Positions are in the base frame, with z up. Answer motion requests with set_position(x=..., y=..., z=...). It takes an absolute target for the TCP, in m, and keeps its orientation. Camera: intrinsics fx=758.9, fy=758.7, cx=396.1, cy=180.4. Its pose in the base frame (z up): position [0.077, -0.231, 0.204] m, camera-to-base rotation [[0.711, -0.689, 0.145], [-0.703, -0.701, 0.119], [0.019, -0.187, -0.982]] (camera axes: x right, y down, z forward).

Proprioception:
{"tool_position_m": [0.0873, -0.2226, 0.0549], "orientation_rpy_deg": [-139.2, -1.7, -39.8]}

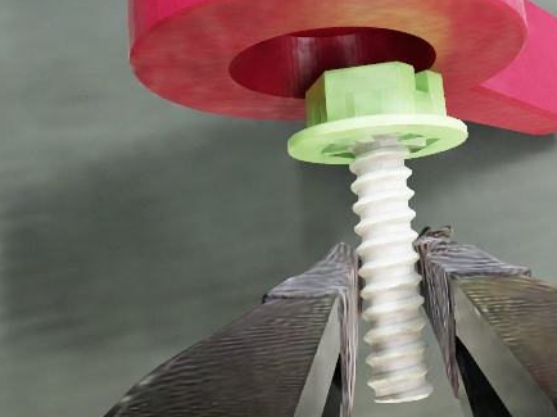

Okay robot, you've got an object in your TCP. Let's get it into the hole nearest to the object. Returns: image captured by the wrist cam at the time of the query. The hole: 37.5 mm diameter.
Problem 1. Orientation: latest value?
[-139.2, -1.7, -39.8]
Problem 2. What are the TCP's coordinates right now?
[0.0873, -0.2226, 0.0549]
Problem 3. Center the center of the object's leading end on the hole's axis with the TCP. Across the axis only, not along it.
set_position(x=0.0819, y=-0.2183, z=0.0640)
